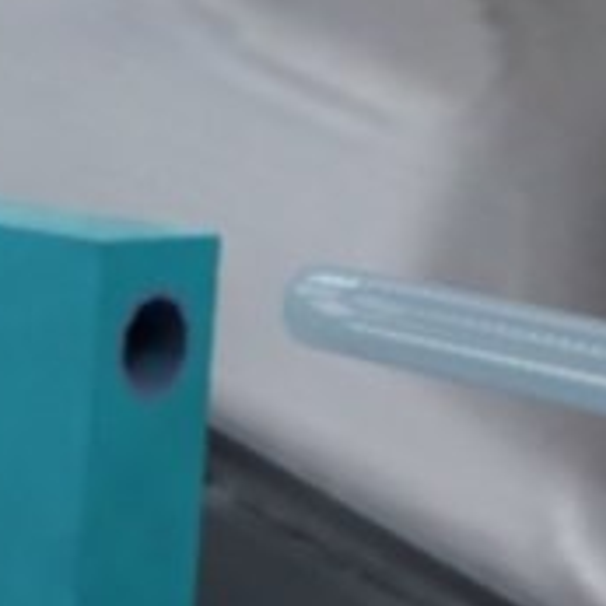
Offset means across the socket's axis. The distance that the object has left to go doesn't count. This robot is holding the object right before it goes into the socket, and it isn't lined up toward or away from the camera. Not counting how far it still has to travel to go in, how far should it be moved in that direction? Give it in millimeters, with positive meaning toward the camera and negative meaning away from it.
-2 mm
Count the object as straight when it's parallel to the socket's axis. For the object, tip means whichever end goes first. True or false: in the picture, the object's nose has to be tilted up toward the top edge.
False
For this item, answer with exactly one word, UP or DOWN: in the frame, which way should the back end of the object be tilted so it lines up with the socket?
UP
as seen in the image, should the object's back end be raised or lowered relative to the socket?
it should be raised.
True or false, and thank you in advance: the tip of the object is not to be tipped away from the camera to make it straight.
True
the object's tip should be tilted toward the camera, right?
yes
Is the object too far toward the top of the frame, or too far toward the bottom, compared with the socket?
Too far toward the top
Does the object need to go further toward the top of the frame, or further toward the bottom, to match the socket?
Further toward the bottom
